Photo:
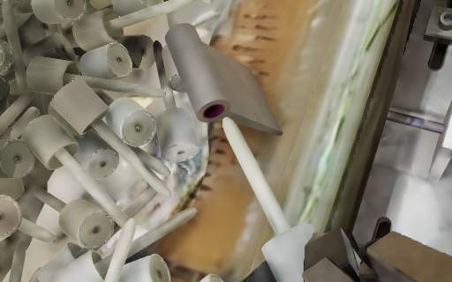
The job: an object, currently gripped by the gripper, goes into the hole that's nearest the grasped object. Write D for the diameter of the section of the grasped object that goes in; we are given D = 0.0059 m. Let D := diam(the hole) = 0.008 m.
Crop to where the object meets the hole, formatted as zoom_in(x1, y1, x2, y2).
zoom_in(170, 70, 280, 180)
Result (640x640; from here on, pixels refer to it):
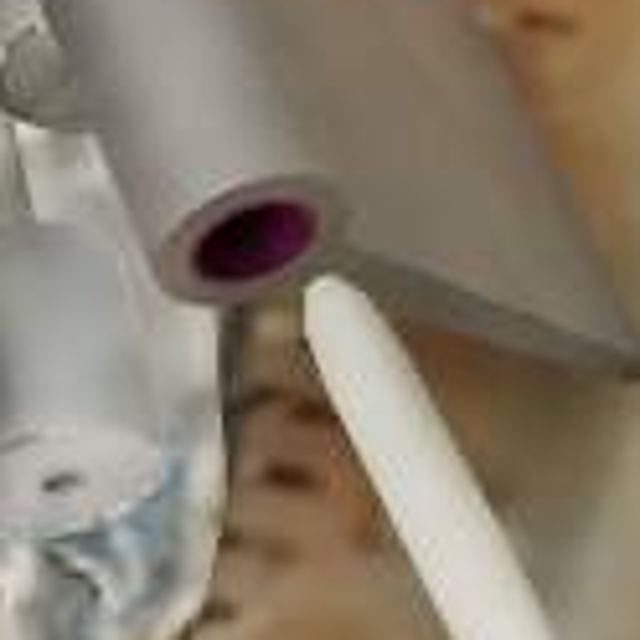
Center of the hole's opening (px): (252, 242)
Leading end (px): (320, 280)
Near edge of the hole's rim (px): (239, 213)
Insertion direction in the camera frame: [-0.35, -0.81, 0.48]
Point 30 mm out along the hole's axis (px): (413, 610)
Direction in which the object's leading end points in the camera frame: [-0.40, -0.81, 0.43]
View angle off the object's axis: 62°
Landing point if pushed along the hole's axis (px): (299, 235)
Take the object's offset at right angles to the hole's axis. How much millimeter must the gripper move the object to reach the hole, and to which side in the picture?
3 mm to the left
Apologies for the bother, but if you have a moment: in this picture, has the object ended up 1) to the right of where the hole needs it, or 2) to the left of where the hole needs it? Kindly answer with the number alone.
1
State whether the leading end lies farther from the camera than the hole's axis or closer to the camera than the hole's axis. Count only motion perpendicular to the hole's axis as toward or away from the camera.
Farther
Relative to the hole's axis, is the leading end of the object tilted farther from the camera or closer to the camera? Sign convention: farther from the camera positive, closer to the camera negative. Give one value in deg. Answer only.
-3
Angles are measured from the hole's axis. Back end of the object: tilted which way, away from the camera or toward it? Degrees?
Away from the camera, 3°
